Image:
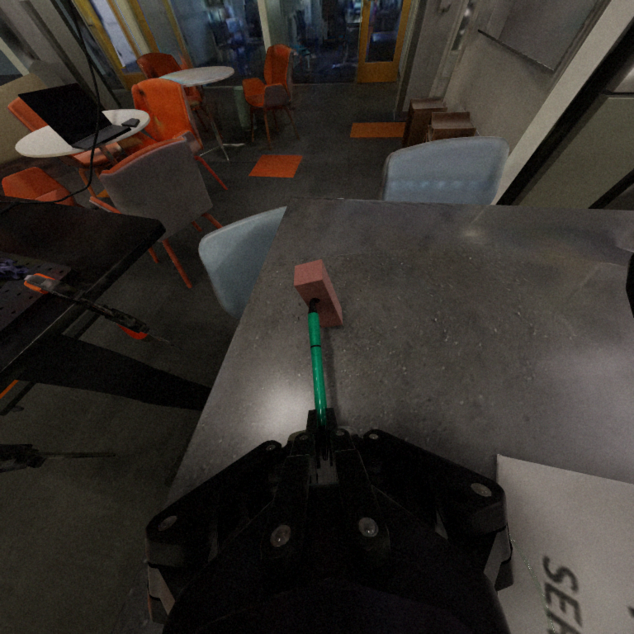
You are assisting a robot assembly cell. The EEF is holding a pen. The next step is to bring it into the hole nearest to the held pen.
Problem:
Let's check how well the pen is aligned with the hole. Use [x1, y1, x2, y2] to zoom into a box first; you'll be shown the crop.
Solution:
[250, 260, 350, 360]
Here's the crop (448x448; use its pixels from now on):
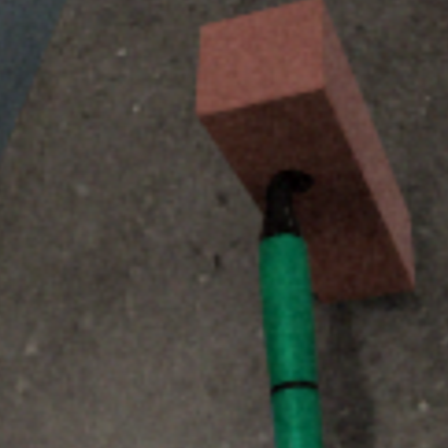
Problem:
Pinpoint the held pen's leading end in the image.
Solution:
(277, 186)
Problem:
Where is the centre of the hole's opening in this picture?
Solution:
(291, 182)
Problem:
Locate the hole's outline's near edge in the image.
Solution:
(292, 169)
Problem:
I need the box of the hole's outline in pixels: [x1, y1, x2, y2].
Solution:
[270, 169, 313, 194]
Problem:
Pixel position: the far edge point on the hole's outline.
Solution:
(291, 194)
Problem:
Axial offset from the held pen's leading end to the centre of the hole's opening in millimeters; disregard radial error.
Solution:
0.6 mm
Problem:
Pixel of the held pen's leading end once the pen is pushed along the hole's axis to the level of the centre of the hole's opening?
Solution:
(277, 184)
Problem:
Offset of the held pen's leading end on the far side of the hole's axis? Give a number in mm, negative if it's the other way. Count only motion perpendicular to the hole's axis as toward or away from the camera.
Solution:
0.8
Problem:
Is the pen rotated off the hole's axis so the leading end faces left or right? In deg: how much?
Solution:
left, 4°
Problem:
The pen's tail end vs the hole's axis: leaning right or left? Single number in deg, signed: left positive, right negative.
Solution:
-4
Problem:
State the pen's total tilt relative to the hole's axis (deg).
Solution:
4°
